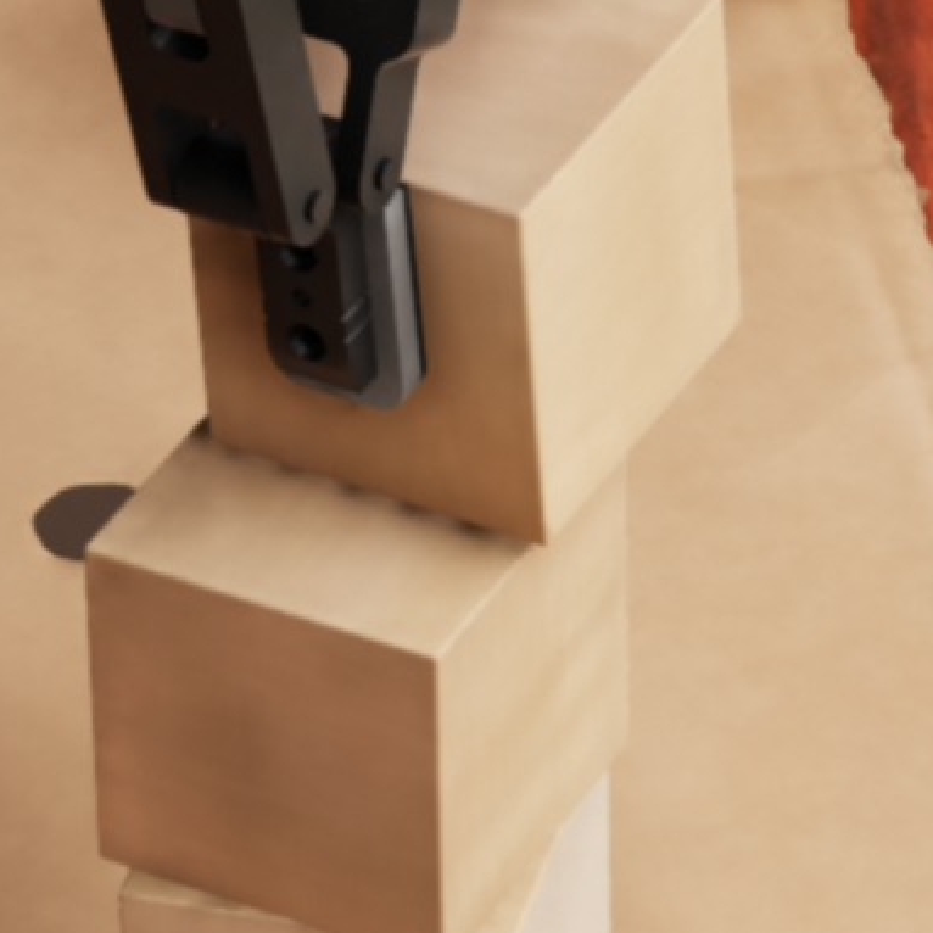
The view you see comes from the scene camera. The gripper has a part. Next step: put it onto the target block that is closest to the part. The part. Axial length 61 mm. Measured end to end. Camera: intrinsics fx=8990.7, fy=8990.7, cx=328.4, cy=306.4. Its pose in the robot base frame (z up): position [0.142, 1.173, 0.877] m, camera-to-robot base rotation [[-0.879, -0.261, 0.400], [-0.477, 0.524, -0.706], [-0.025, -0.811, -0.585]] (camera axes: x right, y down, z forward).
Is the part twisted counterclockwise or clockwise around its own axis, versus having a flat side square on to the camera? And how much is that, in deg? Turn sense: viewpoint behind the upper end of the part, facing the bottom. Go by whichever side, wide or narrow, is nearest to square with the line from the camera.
Clockwise, 33°
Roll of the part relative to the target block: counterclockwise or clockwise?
Clockwise
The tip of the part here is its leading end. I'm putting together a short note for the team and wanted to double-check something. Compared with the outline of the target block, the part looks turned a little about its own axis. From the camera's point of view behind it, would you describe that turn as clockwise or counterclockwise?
Clockwise
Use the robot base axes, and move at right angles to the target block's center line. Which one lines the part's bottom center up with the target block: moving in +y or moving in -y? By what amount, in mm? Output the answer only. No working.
+y, 27.5 mm
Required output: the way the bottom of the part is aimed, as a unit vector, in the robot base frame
[-0.03, -0.05, -1.00]
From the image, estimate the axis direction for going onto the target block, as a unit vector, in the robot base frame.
[0.00, 0.00, -1.00]
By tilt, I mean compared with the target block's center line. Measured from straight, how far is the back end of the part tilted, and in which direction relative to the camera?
2°, toward the camera
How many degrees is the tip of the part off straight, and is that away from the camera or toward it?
2°, away from the camera
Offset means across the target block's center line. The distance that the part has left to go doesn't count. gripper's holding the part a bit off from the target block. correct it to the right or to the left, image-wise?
to the left
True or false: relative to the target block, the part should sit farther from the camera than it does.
False
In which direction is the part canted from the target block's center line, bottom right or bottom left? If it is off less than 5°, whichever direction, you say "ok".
ok
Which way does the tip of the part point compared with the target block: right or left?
Right
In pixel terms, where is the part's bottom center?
(477,381)
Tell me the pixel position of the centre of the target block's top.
(356,490)
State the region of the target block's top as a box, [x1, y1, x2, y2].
[79, 329, 630, 660]
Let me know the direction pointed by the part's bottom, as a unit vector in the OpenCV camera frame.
[0.08, 0.79, 0.61]
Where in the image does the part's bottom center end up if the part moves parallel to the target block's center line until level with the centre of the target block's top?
(477,402)
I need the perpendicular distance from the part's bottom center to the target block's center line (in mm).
28.0 mm
